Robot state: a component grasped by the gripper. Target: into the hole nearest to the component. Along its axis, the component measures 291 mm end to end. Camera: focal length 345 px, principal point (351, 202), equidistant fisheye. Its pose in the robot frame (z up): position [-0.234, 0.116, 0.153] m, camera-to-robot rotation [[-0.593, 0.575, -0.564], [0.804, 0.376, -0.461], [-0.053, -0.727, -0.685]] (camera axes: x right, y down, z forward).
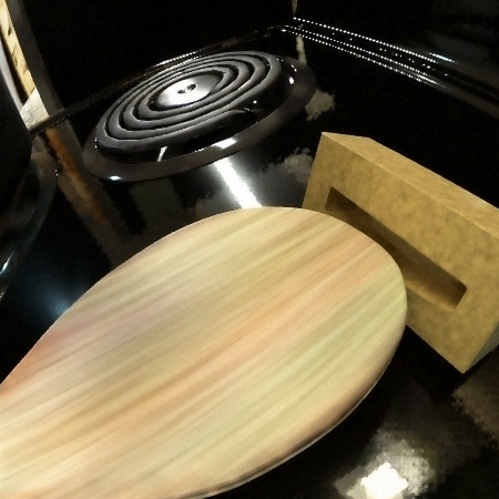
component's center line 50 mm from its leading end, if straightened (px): (166, 261)
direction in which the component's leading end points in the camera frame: [0.65, -0.36, 0.67]
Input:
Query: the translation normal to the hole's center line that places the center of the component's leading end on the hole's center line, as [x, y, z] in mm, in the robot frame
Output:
[1.5, 5.2, 0.3]
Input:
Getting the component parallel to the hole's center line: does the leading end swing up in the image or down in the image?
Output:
down
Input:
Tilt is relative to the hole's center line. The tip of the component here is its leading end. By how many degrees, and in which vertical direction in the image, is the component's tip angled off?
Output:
19° up
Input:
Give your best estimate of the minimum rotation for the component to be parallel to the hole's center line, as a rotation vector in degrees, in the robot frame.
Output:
[1, -16, -11]
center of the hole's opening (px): (382, 246)
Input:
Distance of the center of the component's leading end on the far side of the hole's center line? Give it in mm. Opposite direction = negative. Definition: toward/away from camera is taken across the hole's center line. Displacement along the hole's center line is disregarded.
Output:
+4.2
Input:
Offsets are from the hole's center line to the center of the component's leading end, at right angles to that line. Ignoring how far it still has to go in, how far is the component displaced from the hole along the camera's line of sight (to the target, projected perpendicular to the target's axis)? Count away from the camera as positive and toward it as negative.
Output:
+4.2 mm
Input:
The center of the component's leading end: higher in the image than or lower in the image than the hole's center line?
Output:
higher
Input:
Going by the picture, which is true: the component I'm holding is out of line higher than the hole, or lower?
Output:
higher
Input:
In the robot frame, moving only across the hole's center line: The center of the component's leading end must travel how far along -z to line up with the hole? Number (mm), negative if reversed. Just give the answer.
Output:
-0.3
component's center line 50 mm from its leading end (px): (193, 342)
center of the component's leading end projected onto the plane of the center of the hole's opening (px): (369, 235)
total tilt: 19°
